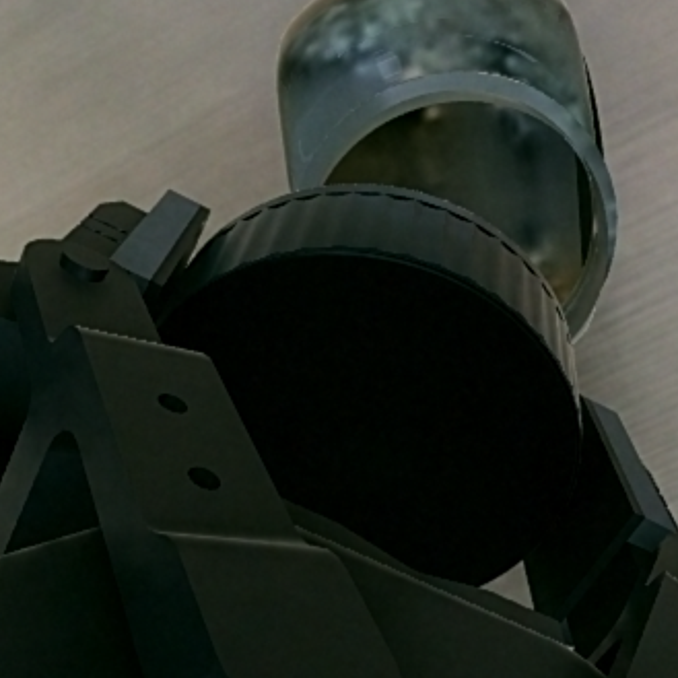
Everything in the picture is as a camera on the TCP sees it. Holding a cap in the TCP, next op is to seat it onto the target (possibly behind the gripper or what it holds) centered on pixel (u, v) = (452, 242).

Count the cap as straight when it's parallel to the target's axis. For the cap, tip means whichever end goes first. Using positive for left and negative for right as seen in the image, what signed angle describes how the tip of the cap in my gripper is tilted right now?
-7°
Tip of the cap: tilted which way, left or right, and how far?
7° to the right
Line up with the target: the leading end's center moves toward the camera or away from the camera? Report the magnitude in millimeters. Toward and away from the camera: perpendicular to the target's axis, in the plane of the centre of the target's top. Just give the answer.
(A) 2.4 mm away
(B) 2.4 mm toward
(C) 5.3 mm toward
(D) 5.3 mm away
C
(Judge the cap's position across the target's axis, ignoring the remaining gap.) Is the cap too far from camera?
Yes
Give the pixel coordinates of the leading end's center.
(363, 377)
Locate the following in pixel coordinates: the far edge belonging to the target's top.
(470, 386)
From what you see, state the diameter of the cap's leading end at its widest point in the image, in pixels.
410
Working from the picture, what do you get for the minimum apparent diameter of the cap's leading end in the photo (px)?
342
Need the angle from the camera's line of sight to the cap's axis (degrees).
34
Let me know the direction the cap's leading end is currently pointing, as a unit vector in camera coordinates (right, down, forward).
[0.10, -0.57, 0.82]
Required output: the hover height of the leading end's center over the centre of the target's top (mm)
40.6
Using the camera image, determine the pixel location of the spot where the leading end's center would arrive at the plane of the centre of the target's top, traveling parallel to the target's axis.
(361, 283)
